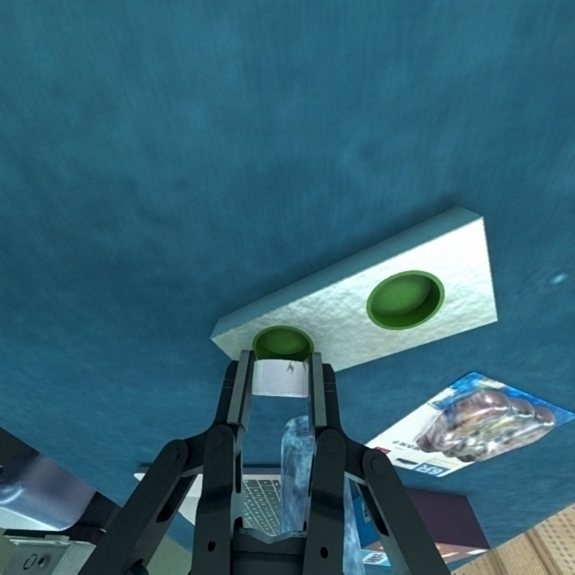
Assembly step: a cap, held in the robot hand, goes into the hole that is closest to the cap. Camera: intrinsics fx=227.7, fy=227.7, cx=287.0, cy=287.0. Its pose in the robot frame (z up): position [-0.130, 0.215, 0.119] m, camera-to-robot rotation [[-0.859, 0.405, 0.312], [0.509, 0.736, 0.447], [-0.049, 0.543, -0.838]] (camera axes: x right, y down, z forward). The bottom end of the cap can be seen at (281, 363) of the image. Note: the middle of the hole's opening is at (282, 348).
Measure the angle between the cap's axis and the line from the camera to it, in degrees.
83 deg
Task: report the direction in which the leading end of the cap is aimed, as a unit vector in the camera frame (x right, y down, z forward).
[0.05, -0.90, 0.44]
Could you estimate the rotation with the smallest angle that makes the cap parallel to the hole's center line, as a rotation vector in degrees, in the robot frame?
[27, -16, 0]
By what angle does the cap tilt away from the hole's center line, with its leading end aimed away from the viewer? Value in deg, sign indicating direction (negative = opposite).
-31
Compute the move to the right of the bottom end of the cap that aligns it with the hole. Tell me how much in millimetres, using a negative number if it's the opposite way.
0.1
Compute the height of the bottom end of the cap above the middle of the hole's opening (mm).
11.1 mm
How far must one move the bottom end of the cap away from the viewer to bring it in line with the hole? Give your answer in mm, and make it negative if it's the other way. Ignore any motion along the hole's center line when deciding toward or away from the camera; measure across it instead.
-0.6
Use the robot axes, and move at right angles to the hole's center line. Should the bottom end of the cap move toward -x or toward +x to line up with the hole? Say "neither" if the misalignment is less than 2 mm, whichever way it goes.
neither
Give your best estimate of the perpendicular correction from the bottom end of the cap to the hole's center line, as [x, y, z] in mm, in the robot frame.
[-0.4, -0.4, 0.0]
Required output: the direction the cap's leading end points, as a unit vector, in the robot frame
[-0.27, -0.44, -0.86]
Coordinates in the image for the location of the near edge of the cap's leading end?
(282, 359)
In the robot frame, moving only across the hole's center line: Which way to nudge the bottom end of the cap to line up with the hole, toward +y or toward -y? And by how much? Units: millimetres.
-y, 0.4 mm
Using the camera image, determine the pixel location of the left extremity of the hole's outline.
(255, 346)
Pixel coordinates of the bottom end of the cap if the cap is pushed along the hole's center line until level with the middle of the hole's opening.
(282, 349)
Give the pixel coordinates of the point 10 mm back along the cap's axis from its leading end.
(280, 381)
